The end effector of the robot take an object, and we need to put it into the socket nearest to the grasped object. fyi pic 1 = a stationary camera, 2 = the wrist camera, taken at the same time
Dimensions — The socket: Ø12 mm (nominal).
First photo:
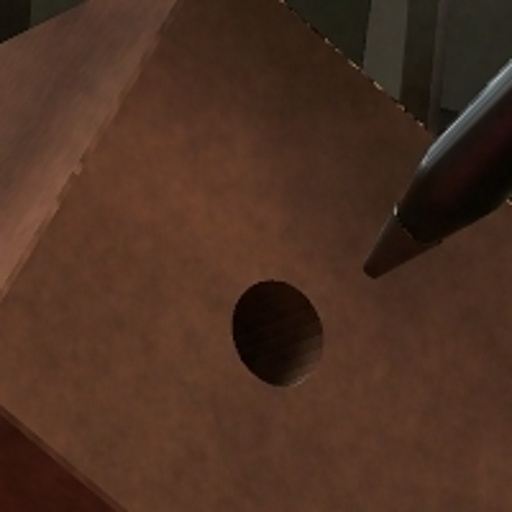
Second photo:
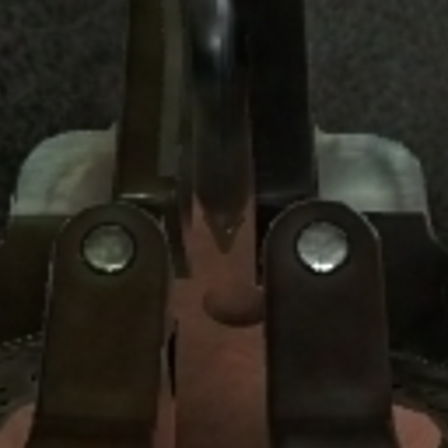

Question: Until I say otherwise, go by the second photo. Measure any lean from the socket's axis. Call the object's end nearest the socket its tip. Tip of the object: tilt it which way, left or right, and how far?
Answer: 4° to the left
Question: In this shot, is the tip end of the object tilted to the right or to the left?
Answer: It's tilted to the right.
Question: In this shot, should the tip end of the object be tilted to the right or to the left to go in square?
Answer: It should be tilted to the left.
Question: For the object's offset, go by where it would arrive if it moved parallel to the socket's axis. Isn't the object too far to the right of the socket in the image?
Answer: No
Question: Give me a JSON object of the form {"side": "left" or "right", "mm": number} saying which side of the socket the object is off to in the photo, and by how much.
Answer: {"side": "left", "mm": 3}
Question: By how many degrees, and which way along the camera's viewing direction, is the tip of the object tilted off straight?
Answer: 21° away from the camera
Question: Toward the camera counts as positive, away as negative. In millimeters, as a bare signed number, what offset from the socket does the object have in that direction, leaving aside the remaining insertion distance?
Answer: 4
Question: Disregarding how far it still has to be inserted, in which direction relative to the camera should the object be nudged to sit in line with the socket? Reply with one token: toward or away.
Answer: away
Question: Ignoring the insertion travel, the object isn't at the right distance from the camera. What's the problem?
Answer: It's too close to the camera.
